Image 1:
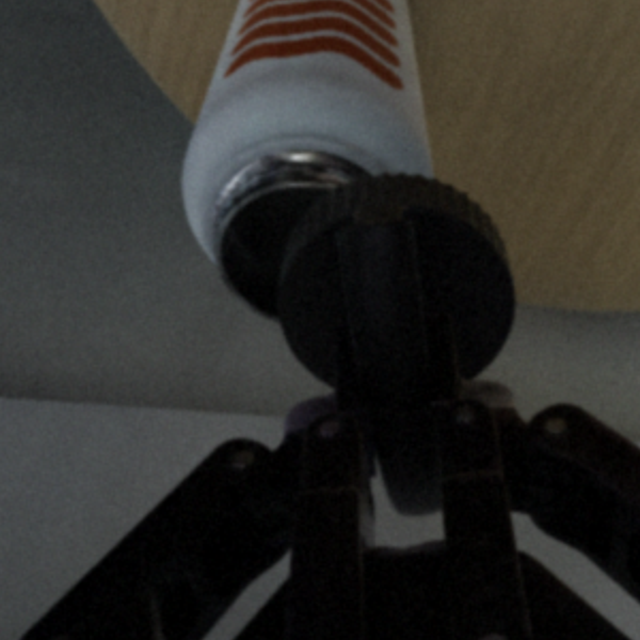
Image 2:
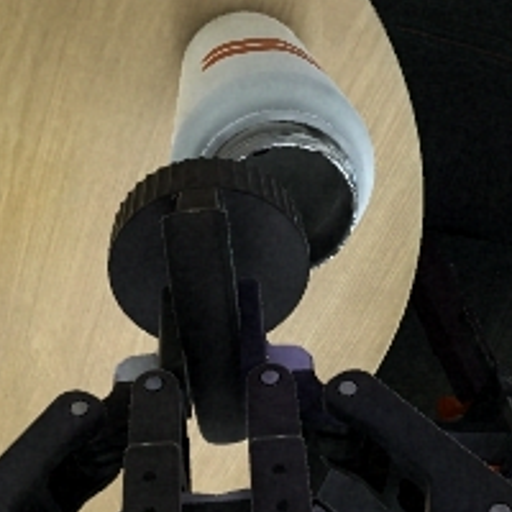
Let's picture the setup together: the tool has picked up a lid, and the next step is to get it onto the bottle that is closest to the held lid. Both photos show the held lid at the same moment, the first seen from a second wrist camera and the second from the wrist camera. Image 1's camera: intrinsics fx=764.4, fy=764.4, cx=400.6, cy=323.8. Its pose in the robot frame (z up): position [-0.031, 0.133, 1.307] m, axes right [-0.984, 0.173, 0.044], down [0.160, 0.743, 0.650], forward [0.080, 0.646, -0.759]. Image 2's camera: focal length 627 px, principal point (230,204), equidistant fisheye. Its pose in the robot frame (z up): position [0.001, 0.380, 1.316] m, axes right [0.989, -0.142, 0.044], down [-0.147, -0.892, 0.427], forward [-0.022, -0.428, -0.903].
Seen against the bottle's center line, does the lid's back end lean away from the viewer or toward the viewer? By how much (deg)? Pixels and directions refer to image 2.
6° away
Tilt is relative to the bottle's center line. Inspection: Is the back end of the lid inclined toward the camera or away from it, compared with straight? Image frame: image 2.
The back end is inclined 6° away from the camera.
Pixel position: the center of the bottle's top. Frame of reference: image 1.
(304,260)
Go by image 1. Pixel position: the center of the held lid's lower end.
(395,276)
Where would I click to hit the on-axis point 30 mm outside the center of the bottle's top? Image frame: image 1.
(299,320)
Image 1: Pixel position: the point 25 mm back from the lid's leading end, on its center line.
(397,322)
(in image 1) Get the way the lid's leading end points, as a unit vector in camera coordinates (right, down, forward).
[-0.03, -0.57, 0.82]
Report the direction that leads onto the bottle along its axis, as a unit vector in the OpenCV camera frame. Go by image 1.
[-0.04, -0.65, 0.76]
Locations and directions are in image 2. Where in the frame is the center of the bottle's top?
(283,213)
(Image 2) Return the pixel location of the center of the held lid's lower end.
(207,241)
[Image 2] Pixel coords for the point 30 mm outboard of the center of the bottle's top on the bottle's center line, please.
(294,252)
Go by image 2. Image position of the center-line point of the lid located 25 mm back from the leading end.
(209,285)
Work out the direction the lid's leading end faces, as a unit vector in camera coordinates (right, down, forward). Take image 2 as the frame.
[-0.06, -0.52, 0.86]
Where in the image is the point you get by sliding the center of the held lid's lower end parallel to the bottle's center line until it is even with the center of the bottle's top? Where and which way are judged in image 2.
(207,222)
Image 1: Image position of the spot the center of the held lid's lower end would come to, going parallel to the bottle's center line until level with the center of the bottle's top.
(394,247)
